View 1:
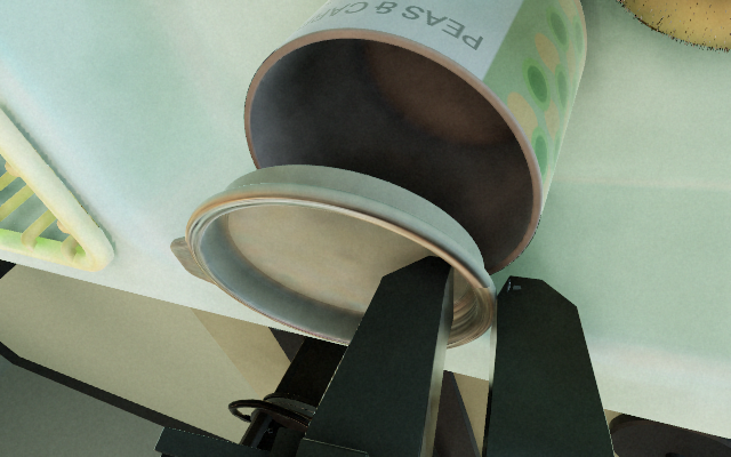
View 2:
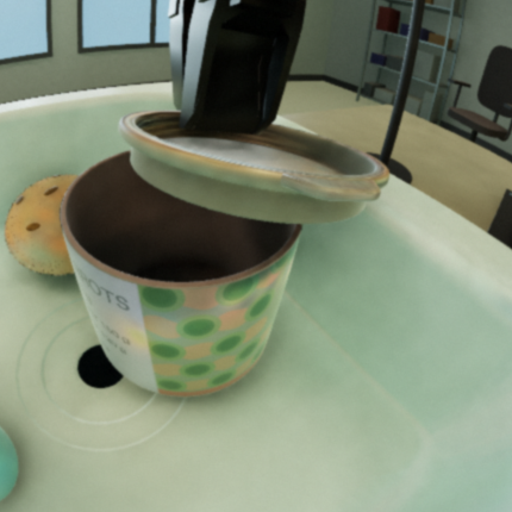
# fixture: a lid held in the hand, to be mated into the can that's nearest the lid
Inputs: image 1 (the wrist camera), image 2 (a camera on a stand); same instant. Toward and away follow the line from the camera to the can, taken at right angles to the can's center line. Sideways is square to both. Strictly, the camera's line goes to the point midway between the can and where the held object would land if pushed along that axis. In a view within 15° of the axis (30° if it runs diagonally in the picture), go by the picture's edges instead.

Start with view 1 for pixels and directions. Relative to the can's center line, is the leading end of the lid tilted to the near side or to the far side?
Near side

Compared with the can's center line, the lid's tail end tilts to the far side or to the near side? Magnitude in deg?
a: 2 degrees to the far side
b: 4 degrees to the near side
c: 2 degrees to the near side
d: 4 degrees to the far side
d

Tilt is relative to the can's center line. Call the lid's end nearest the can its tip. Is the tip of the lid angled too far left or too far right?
Too far left

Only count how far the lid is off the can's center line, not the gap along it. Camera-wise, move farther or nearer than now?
Nearer
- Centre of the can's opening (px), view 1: (379, 181)
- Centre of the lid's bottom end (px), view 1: (347, 253)
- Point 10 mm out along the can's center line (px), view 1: (359, 215)
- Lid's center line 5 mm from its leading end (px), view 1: (341, 273)
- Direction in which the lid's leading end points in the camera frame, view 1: [0.23, -0.82, 0.52]
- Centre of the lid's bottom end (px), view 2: (250, 170)
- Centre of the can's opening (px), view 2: (181, 193)
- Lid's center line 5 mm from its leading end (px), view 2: (253, 151)
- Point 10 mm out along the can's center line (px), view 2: (182, 159)
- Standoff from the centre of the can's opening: 7.7 mm
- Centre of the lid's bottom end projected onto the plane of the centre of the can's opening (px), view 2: (246, 196)
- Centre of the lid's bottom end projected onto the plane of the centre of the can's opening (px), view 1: (361, 228)

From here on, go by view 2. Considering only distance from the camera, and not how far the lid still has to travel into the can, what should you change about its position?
Move it closer to the camera
